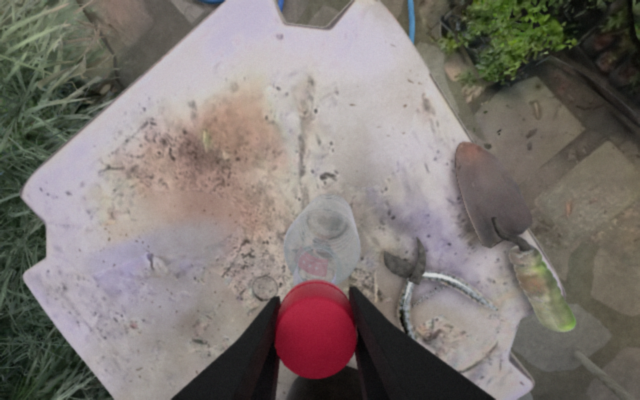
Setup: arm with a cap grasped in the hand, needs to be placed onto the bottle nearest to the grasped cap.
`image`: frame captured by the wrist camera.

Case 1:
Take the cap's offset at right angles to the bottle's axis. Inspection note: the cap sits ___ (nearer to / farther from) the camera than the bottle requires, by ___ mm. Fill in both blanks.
Nearer to, 1.3 mm

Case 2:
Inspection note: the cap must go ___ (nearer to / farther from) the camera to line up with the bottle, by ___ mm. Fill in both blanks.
Farther from, 1.3 mm

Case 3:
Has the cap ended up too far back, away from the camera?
No

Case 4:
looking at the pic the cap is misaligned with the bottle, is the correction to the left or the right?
to the left

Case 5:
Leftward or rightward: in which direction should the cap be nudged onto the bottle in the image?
Leftward

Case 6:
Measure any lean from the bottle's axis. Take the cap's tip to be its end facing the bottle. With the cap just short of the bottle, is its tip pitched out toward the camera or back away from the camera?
Back away from the camera

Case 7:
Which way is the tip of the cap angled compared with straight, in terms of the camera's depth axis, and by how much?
Away from the camera, 7.3°

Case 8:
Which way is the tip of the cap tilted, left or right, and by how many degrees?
Left, 4.6 degrees

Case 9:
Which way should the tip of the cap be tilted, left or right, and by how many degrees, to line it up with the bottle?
Right, 4.6 degrees
